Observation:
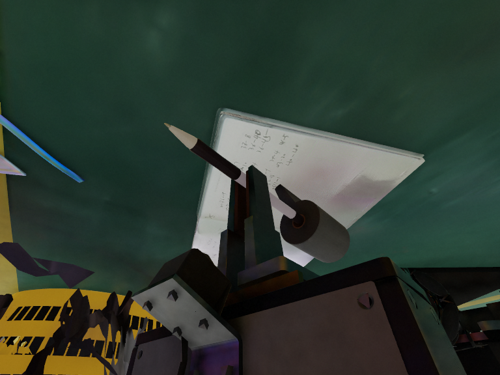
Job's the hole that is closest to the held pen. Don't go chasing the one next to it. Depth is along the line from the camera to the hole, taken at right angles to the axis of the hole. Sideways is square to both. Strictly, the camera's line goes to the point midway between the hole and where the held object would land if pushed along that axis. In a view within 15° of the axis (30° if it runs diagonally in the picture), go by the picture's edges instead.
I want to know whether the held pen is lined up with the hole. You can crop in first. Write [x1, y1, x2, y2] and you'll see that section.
[230, 160, 330, 260]
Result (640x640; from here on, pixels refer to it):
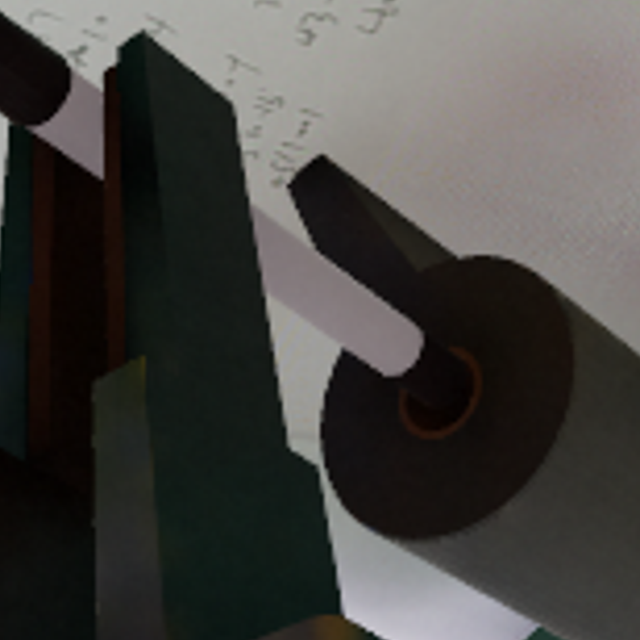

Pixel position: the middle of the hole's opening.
[439, 392]

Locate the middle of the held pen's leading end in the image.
[446, 383]

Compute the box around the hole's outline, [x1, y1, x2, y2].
[405, 354, 474, 431]

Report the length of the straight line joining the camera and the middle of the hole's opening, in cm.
22.0 cm

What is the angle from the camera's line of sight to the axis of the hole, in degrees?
42

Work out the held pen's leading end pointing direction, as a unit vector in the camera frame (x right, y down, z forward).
[0.67, 0.47, 0.58]

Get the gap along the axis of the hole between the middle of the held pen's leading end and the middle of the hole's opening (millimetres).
0.2

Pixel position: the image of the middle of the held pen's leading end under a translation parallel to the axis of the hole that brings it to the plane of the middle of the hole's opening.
[446, 383]

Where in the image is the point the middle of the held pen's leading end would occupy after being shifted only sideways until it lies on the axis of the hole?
[438, 391]

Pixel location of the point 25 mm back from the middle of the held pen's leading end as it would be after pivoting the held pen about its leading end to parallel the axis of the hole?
[336, 308]

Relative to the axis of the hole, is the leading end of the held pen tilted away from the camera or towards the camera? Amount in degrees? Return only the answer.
1° away

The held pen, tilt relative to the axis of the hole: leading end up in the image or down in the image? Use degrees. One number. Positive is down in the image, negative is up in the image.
+1

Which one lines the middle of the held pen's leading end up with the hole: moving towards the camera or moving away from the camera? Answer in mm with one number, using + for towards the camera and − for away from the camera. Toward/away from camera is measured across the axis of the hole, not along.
-0.3
